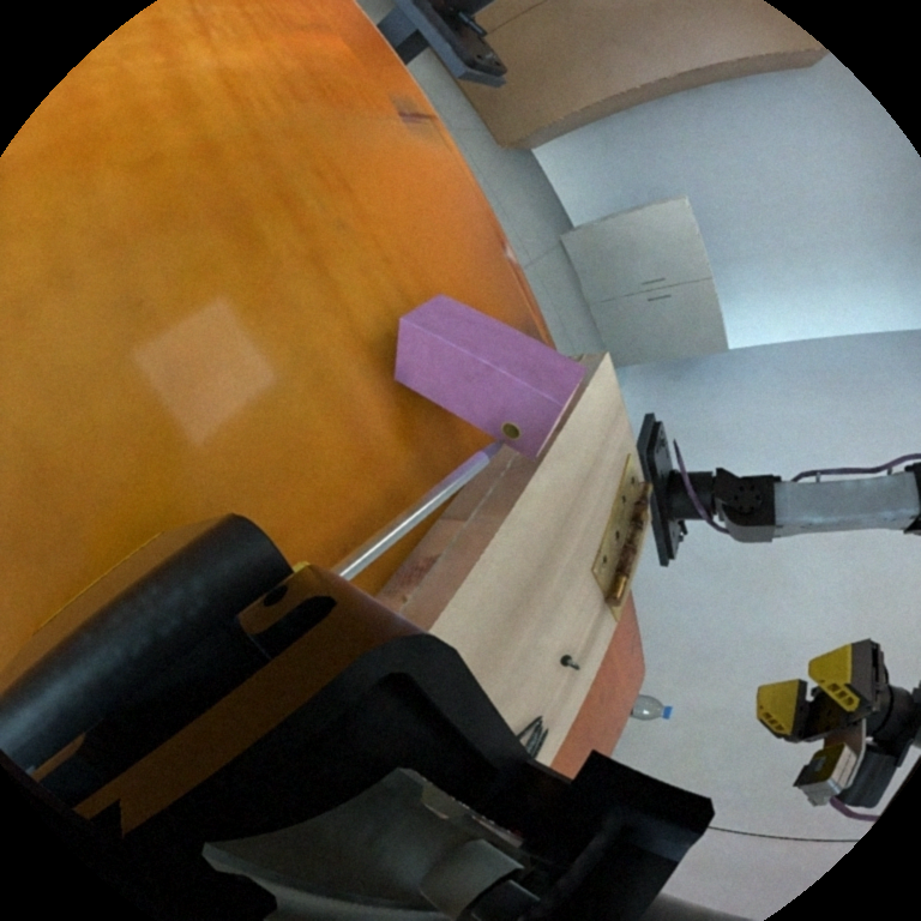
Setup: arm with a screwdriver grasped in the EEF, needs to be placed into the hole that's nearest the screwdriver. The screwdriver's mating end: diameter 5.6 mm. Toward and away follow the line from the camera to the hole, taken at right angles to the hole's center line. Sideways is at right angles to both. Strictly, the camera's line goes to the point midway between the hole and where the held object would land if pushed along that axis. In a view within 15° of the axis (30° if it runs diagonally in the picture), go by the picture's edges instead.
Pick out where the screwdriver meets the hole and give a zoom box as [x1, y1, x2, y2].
[430, 380, 550, 500]
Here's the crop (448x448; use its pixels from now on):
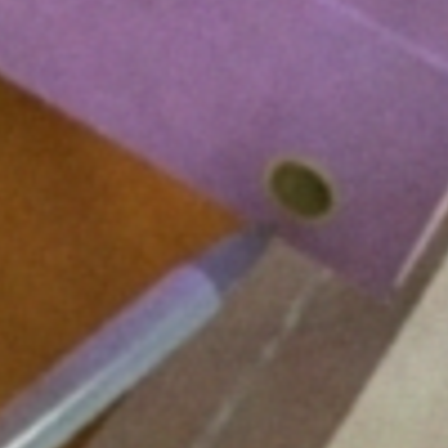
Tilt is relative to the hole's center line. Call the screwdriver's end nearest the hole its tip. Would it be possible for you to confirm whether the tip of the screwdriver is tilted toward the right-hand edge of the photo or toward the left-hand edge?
It is tilted toward the right-hand edge.
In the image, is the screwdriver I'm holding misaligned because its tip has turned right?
Yes
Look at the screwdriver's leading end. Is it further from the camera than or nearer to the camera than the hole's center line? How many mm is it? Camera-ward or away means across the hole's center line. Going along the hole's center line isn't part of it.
3.5 mm further
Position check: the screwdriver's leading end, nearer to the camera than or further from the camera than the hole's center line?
Further
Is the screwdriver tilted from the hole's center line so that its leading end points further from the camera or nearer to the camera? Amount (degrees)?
2° further
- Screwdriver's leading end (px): (273, 226)
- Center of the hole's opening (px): (300, 190)
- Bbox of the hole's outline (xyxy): [270, 161, 332, 218]
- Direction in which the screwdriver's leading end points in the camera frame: [0.64, -0.50, 0.58]
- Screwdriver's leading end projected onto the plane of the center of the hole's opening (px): (286, 209)
